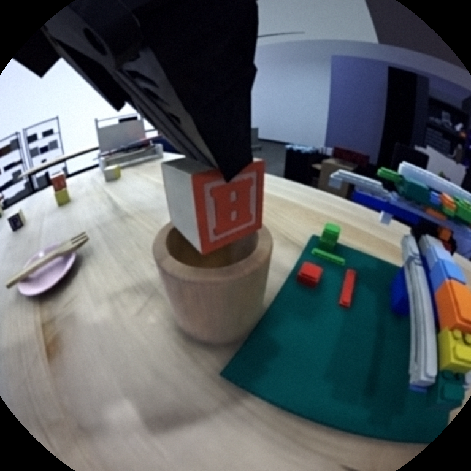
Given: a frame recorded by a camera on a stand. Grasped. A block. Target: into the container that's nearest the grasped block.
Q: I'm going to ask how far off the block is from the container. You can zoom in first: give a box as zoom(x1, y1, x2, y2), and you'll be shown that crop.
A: zoom(110, 140, 310, 340)
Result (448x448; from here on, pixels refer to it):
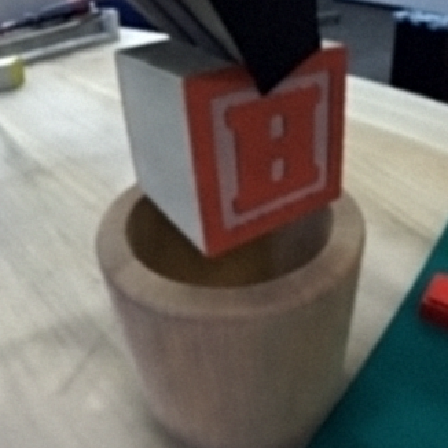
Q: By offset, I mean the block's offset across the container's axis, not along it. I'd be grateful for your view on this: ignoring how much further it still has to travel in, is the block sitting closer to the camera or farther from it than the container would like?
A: closer
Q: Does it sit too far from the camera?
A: No.
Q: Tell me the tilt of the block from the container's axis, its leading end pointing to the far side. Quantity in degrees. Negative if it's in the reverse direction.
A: -0.6
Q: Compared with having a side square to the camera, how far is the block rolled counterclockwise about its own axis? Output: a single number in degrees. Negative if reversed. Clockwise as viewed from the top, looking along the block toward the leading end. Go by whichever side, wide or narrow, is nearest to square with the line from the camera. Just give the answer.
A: +29.9
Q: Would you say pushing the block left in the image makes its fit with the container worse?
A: No
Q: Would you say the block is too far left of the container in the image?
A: No
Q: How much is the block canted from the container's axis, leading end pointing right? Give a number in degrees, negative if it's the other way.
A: +1.9
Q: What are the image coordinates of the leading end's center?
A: x=233, y=191
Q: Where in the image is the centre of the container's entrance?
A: x=228, y=214
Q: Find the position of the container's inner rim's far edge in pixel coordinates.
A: x=226, y=165
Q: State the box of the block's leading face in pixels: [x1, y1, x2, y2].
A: [137, 145, 341, 259]
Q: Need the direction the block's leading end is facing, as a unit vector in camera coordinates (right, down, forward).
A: [0.02, 0.83, 0.56]
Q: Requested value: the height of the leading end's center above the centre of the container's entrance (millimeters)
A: 8.0 mm
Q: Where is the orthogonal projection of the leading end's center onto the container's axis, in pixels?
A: x=226, y=181
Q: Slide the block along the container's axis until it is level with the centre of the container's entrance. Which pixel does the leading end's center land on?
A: x=235, y=224
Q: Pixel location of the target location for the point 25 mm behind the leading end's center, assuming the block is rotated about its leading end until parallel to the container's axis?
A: x=228, y=66
